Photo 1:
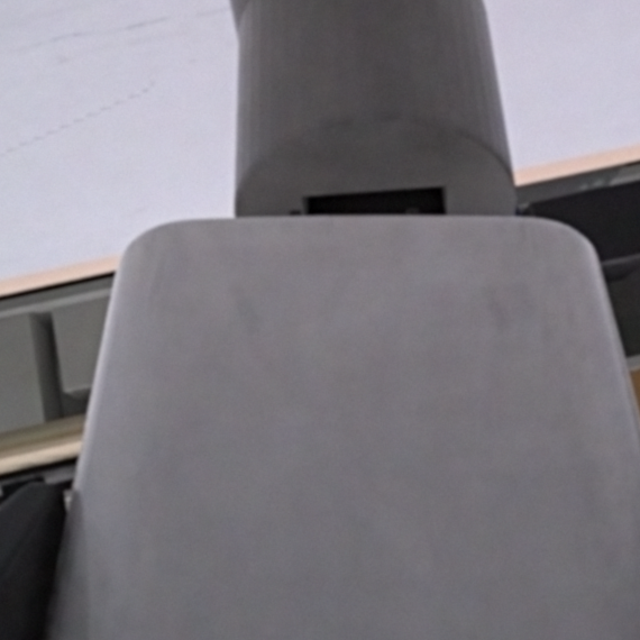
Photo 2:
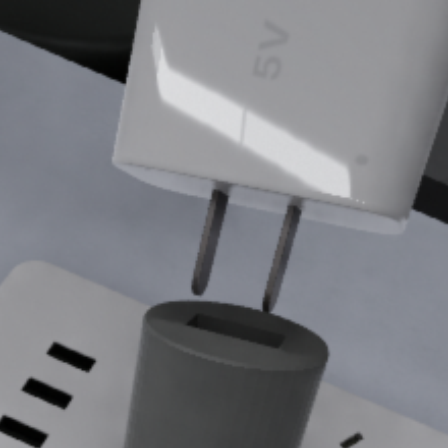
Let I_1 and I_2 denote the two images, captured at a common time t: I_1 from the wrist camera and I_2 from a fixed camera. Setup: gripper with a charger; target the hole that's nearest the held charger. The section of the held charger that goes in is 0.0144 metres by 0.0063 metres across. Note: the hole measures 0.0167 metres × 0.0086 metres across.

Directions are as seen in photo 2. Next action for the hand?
Swing the charger's back end 13.3° toward the camera, pivoting on its leading end. Twist it 4.6° counterclockwise, as seen from its back end. Move the charger 1.9 mm right and 3.7 mm toward the camera. Then guide it straight in.
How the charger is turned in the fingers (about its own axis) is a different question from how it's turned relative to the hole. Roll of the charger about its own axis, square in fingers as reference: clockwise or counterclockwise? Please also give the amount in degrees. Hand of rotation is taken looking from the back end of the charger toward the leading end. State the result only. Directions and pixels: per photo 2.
1.8° clockwise
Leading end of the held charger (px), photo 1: [353, 219]
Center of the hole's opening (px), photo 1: [375, 214]
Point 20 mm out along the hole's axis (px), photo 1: [386, 362]
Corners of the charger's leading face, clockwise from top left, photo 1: [289, 201], [417, 201], [416, 237], [290, 238]
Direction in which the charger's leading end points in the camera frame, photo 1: [-0.01, -0.55, 0.84]
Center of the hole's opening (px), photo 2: [236, 330]
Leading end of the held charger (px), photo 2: [231, 303]
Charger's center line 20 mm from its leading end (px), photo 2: [263, 178]
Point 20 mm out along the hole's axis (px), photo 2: [265, 205]
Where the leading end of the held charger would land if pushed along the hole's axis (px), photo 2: [227, 322]
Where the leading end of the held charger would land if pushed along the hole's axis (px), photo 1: [352, 197]
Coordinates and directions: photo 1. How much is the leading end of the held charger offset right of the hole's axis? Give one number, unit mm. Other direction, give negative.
-2.6
